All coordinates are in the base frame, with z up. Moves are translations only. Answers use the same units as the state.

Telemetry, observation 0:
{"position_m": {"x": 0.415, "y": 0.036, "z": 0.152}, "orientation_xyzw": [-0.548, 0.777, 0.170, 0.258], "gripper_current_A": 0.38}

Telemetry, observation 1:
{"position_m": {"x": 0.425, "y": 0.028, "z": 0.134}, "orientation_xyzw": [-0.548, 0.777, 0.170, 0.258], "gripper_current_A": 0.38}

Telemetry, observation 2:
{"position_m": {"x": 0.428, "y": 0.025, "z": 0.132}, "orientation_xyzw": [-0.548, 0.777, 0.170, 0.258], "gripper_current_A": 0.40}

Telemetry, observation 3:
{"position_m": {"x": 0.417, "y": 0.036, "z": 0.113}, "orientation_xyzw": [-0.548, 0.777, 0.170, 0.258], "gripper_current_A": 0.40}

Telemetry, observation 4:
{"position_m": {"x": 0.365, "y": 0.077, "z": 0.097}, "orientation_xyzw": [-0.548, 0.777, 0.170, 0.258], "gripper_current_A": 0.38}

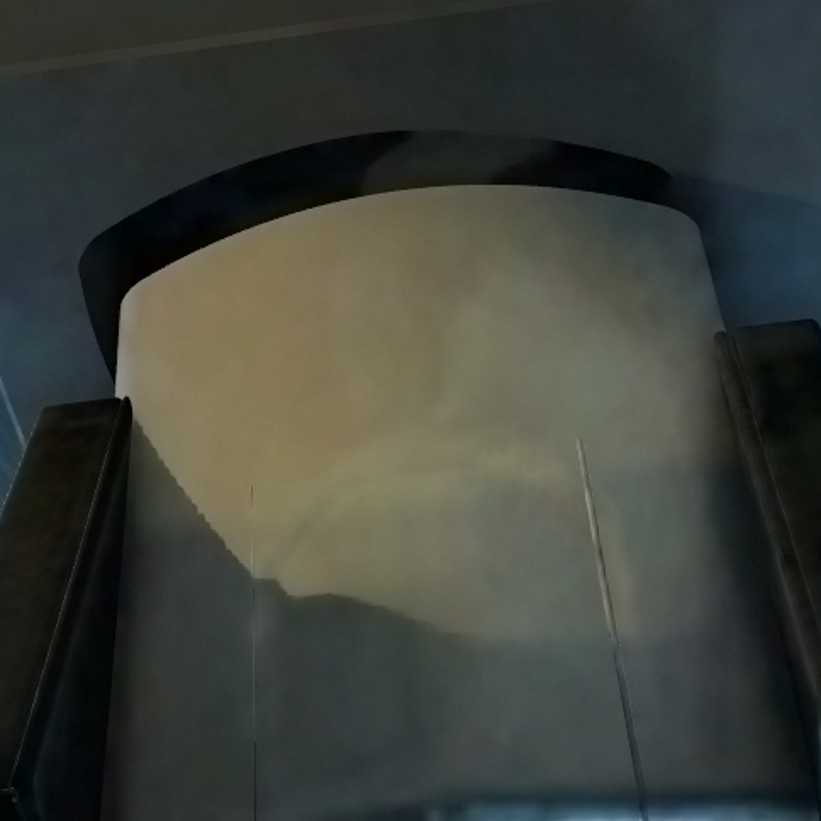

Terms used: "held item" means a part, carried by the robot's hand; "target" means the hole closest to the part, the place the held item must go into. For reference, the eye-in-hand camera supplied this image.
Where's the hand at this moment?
{"x": 0.365, "y": 0.077, "z": 0.097}
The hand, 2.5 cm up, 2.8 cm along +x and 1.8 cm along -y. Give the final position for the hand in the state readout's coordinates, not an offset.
{"x": 0.393, "y": 0.059, "z": 0.122}
